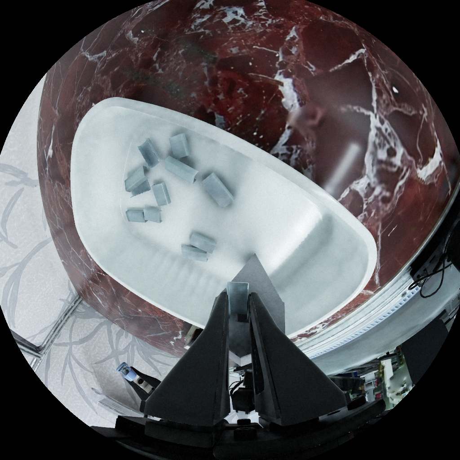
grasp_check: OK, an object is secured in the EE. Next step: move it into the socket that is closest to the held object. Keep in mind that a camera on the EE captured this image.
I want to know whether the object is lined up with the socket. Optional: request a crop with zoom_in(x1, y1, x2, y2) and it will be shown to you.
zoom_in(180, 260, 280, 360)
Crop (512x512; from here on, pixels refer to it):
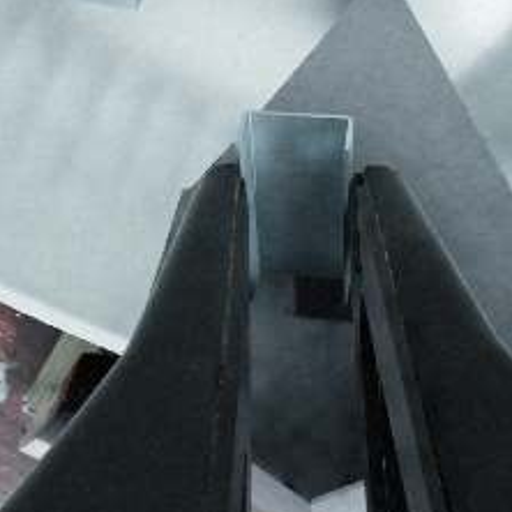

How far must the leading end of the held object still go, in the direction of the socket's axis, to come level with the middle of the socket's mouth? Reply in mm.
2.1 mm

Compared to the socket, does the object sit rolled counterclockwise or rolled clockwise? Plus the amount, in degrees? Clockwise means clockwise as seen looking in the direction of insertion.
counterclockwise, 1.0 degrees

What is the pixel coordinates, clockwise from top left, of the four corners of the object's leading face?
[257, 269], [350, 277], [346, 310], [249, 302]

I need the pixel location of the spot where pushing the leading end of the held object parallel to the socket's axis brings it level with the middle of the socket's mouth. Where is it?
[300, 297]

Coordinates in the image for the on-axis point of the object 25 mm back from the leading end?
[295, 157]

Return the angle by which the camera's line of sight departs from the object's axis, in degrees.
39.3 degrees

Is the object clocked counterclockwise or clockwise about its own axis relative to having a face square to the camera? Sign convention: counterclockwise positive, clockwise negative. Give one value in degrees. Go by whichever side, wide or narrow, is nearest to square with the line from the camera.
-9.3

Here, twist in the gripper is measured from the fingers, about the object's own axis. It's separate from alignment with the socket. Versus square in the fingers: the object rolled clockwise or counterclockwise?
clockwise

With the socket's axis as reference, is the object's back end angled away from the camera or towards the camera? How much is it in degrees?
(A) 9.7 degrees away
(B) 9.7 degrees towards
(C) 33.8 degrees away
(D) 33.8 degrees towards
A

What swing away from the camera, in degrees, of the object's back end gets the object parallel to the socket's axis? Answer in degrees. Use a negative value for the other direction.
-9.7

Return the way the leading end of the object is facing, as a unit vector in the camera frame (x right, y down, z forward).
[0.05, 0.93, 0.36]

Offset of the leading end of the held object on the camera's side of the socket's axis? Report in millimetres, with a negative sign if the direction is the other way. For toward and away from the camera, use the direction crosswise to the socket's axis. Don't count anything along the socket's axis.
0.4

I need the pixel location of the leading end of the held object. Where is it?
[300, 290]

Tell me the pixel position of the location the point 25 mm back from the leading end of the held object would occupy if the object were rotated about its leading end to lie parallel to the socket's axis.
[294, 183]

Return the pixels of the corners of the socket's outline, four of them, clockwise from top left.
[293, 262], [404, 271], [399, 325], [282, 315]
